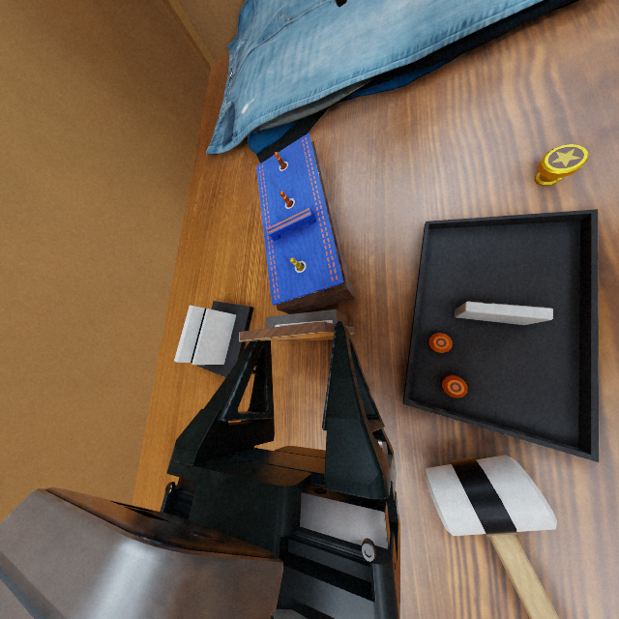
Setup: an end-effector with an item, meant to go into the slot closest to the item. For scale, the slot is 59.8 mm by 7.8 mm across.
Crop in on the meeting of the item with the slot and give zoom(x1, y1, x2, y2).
zoom(200, 220, 400, 420)
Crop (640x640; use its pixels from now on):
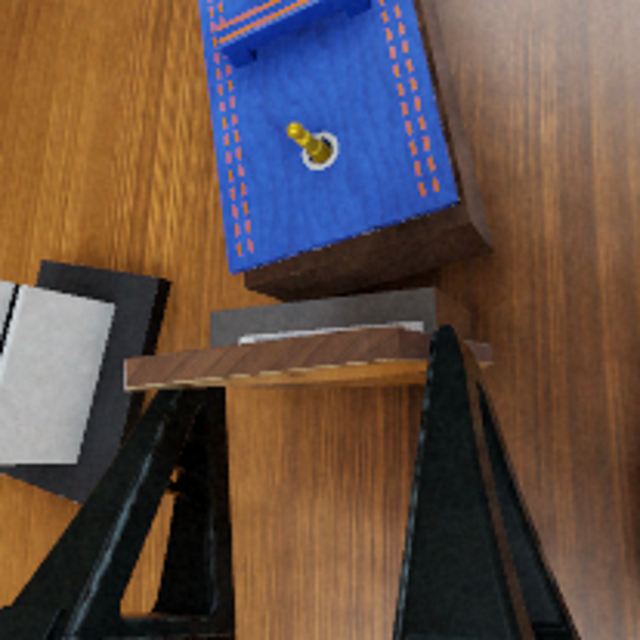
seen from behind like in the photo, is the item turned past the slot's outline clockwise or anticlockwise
anticlockwise
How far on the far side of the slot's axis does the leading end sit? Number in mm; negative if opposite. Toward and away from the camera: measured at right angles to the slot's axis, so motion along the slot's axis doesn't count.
-32.4
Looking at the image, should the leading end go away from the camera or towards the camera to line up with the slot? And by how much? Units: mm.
Away, 32.4 mm
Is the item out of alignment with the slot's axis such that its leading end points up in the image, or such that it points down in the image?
Up
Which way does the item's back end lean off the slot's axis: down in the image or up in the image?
Down
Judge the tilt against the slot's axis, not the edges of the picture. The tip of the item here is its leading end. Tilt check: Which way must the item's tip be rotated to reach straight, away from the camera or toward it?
The tip must be rotated 2° toward the camera.
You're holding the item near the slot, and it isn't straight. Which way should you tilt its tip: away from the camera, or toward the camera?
toward
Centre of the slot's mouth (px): (325, 342)
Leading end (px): (406, 364)
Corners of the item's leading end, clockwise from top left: (332, 363), (485, 346), (487, 365), (334, 380)
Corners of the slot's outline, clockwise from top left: (254, 337), (404, 324), (405, 347), (253, 358)
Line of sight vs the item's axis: 17°
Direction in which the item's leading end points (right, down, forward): [0.38, 0.12, 0.92]
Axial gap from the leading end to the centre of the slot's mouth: 2.3 mm
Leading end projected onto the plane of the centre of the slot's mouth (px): (408, 364)
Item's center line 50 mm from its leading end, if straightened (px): (345, 349)
